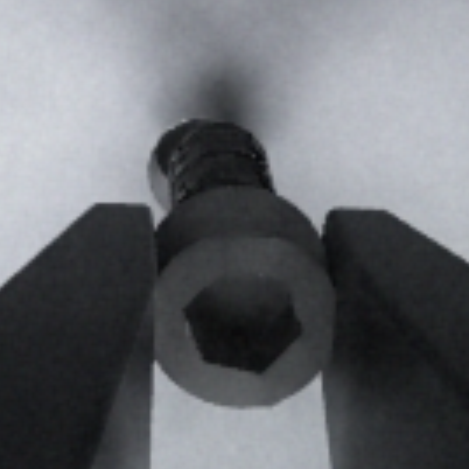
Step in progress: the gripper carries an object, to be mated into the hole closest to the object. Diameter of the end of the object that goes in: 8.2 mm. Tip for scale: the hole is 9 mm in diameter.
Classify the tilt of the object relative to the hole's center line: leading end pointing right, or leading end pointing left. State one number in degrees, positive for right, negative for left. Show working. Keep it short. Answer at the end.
Leading end at [217, 167]
20 mm back along its center line: [234, 268]
If it were straight, that would be at [221, 215]
The difference has a component of 13.3 px right
At about 14.42 px/mm, that's 13.3 / 14.42 = 0.9 mm
Its rear end leans asin(0.9 / 20) = 3° that way, so its leading end points left
Answer: -3
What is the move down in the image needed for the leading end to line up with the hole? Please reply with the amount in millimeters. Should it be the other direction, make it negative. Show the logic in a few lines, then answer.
Leading end at [217, 167], hole at [202, 171]
Gap along the axis ≈ 4.6 mm
Pushed straight in, it lands at [216, 158]
Its miss has a component of 13.3 px up in the image
Scale that way ≈ 11.63 px/mm
Offset = 13.3 / 11.63 = 1.1 mm
Answer: 1.1
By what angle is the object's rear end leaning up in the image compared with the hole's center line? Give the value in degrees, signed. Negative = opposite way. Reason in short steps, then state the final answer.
Leading end at [217, 167]
20 mm back along its center line: [234, 268]
If it were straight, that would be at [221, 215]
The difference has a component of 53.8 px down in the image
At about 14.23 px/mm, that's 53.8 / 14.23 = 3.8 mm
Its rear end leans asin(3.8 / 20) = 11° that way, so its leading end points up in the image
Answer: -11
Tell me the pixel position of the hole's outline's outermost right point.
[255, 172]
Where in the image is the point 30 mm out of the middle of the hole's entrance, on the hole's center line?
[203, 248]
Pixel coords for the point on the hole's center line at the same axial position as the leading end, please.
[202, 181]
